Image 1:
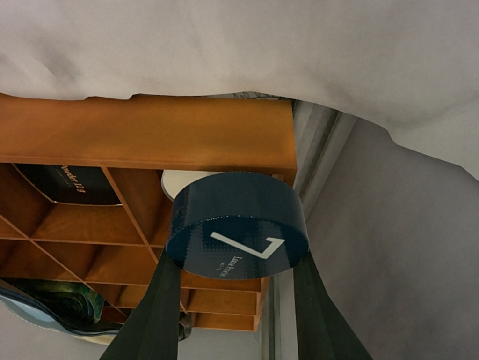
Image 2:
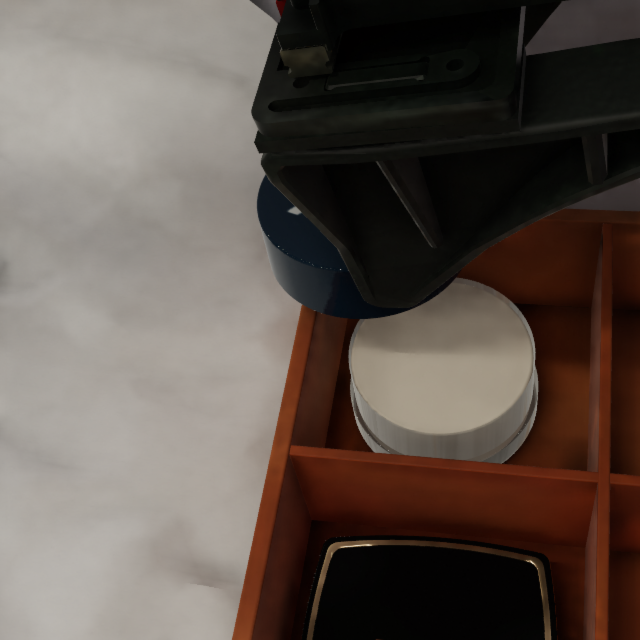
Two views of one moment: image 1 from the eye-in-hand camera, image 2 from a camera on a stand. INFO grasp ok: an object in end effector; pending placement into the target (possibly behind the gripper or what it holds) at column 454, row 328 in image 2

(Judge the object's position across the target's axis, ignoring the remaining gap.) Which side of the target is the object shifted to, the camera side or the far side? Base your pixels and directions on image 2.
The far side, 24.9 mm.

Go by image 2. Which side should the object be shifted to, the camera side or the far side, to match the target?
The camera side, 24.9 mm.

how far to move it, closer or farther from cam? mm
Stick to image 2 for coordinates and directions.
closer, 24.9 mm

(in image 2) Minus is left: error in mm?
-21.5 mm

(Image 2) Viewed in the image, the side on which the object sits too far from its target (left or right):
Left

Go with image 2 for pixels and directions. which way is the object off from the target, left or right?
left

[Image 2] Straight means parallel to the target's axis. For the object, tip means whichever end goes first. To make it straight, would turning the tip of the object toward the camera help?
No
